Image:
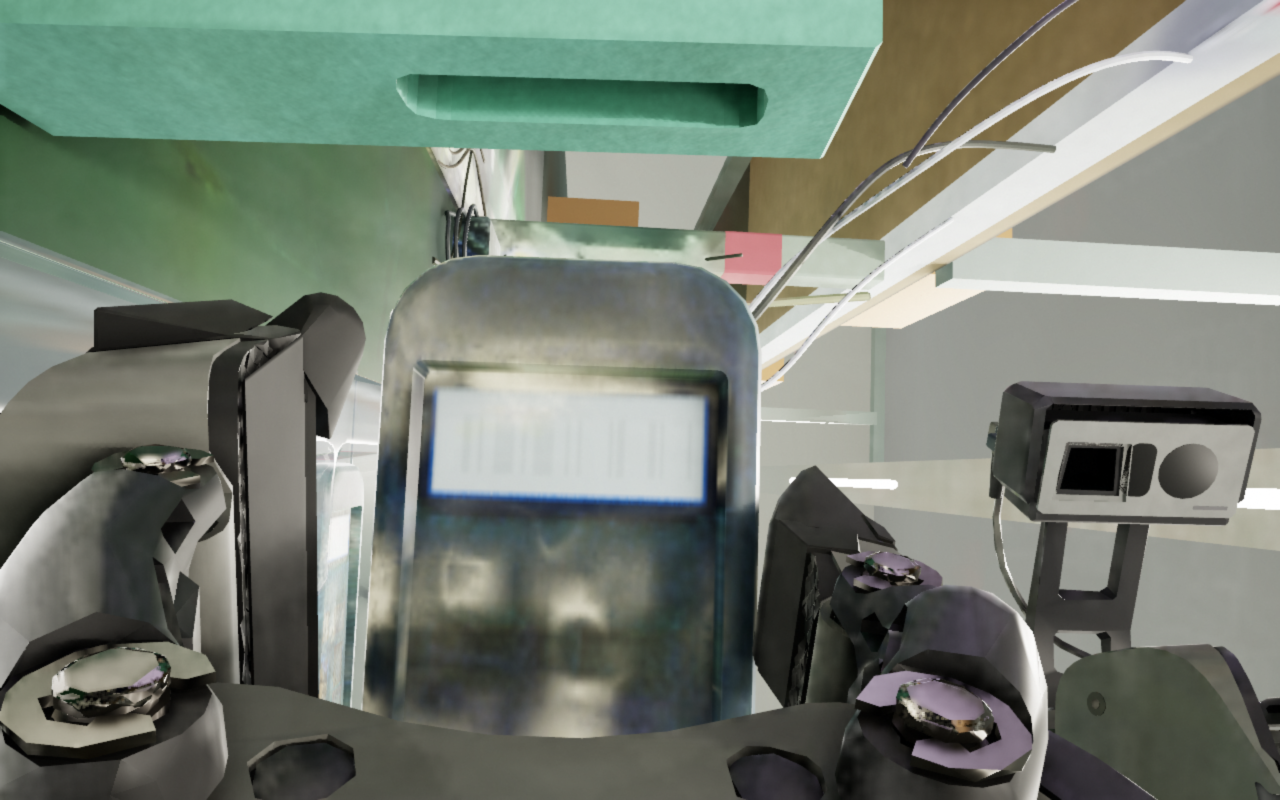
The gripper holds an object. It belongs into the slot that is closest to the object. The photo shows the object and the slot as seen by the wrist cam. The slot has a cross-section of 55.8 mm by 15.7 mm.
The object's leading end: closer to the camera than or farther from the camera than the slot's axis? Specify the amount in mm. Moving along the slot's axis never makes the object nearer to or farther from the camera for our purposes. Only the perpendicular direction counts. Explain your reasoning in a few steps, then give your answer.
Leading end at (577, 262), slot at (583, 102)
Gap along the axis ≈ 25.9 mm
Pushed straight in, it lands at (585, 92)
Its miss has a component of 10.9 px closer to the camera
Scale that way ≈ 2.92 px/mm
Offset = 10.9 / 2.92 = 3.7 mm
=> Closer, 3.7 mm
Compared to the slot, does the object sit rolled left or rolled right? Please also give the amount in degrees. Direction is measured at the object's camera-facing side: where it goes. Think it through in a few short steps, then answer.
Across its leading end, its midline runs from (443, 257) to (711, 267)
Matched to the slot, that would run from (444, 258) to (712, 266)
So it's rolled about 2° right
=> Right, 2°
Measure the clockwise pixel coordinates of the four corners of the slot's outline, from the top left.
(386, 73), (773, 84), (759, 129), (415, 119)
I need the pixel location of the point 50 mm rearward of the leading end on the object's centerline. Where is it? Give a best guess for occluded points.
(564, 612)
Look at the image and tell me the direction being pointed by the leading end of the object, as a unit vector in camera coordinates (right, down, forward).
[0.03, -0.99, 0.11]
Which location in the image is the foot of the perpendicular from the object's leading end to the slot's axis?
(575, 268)
